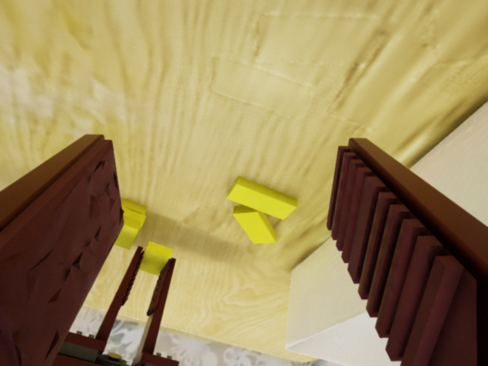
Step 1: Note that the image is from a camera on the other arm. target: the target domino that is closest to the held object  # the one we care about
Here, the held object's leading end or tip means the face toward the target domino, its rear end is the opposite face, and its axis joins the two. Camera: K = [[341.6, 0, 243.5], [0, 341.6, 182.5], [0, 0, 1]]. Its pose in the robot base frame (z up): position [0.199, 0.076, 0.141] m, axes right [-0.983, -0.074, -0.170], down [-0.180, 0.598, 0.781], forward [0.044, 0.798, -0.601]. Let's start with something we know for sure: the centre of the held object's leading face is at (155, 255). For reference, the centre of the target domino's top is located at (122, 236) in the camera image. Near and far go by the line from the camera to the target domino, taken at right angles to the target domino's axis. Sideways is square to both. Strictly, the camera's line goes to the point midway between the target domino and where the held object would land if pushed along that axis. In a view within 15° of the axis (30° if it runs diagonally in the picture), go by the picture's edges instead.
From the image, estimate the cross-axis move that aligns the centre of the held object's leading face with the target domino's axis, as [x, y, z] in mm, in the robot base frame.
[27.3, -15.9, 0.0]
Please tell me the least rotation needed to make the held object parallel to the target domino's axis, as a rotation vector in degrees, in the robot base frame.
[-2, 1, 0]
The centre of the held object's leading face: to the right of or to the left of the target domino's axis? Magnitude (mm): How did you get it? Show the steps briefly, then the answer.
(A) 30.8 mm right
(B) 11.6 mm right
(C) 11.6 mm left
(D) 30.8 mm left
Leading end at (155, 255), target domino at (122, 236)
Gap along the axis ≈ 3.9 mm
Pushed straight on, it lands at (156, 251)
Its miss has a component of 37.6 px to the right
Scale that way ≈ 1.22 px/mm
Offset = 37.6 / 1.22 = 30.8 mm
=> A
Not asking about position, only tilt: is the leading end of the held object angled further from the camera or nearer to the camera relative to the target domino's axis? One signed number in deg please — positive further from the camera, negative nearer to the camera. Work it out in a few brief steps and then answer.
If it were straight, the held object would be seen about 68° from end-on
It's seen about 66° from end-on
Its rear end leans 68 - 66 = 2° nearer to the camera, so its leading end points further from the camera
=> 2
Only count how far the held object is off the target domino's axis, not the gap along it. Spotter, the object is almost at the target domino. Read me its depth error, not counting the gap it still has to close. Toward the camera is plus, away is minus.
-6.4 mm
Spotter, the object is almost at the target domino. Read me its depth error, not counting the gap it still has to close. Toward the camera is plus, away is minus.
-6.4 mm
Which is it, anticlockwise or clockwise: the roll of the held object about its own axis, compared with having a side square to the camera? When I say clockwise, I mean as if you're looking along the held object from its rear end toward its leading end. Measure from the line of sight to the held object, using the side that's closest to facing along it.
clockwise
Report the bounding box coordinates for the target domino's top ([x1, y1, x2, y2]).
[106, 220, 139, 250]
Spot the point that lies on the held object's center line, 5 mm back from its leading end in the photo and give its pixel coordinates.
(153, 260)
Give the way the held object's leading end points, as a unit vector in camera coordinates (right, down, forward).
[0.16, -0.76, 0.63]
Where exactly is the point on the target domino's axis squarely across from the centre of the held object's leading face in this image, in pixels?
(120, 240)
